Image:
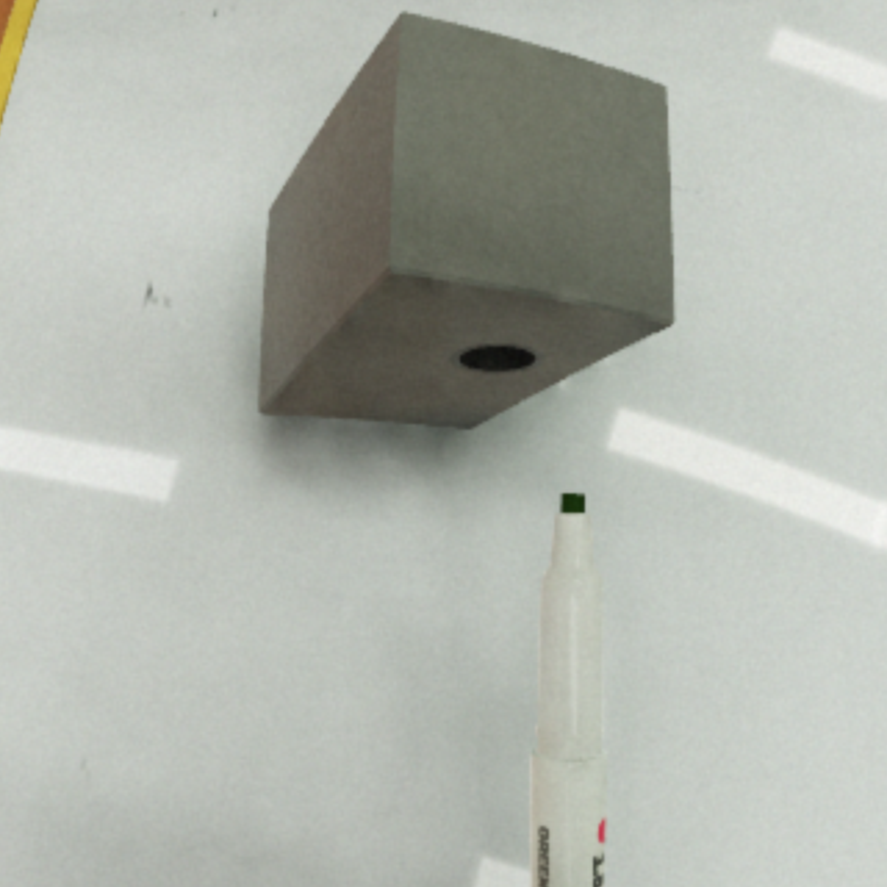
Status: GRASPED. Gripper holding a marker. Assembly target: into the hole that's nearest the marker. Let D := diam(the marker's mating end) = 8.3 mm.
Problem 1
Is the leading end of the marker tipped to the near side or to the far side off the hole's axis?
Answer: near side

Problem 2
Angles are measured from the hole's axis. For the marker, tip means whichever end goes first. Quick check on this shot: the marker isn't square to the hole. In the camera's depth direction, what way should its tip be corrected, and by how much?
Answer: Away from the camera, 11°

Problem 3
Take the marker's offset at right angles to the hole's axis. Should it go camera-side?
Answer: No.

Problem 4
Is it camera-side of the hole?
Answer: Yes.
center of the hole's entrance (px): (497, 359)
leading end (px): (573, 493)
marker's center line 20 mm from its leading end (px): (570, 653)
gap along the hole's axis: 24 mm
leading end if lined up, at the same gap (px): (497, 520)
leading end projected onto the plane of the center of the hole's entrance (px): (572, 314)
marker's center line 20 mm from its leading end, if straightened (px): (573, 655)
